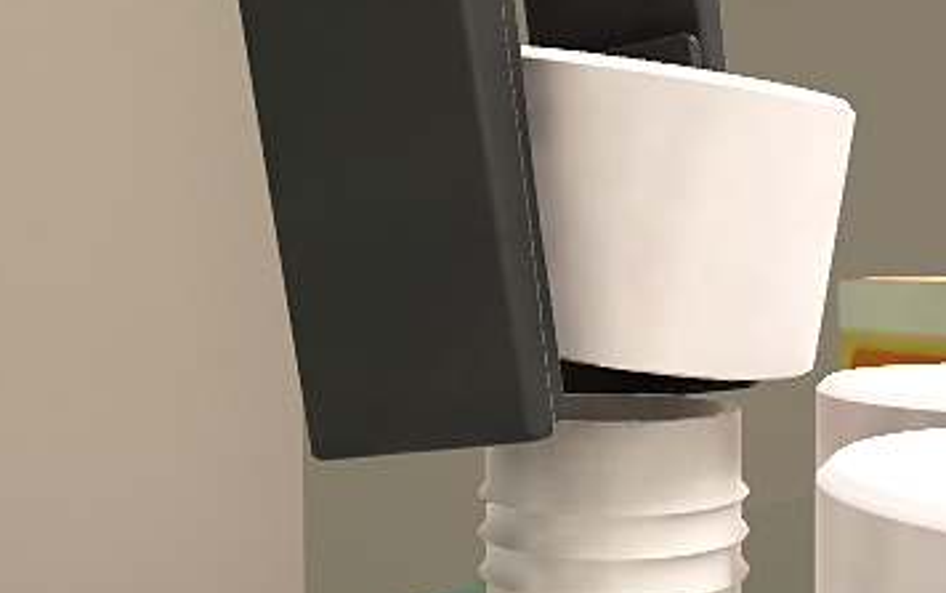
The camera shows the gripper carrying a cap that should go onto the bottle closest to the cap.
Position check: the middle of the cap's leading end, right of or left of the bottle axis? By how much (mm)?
0.4 mm right
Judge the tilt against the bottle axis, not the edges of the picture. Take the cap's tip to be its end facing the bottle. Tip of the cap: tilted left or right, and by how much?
Left by 9°
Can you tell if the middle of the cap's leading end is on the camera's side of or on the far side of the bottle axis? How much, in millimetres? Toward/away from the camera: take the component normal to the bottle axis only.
Hard to tell from this view: somewhere between 2.0 mm to the camera's side and 8.0 mm to the far side. A closer look or another angle would help.
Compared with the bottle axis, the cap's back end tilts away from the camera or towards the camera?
towards
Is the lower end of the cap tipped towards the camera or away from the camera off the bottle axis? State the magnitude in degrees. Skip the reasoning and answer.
5° away
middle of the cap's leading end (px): [616, 336]
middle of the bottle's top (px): [612, 406]
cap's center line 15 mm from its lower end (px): [638, 190]
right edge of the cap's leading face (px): [810, 364]
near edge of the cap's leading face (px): [613, 368]
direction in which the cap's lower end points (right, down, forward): [-0.15, 0.98, 0.10]
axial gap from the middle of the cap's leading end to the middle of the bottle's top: 7.2 mm
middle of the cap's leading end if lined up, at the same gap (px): [612, 336]
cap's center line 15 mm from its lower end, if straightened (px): [615, 189]
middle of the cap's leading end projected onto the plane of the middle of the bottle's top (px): [616, 406]
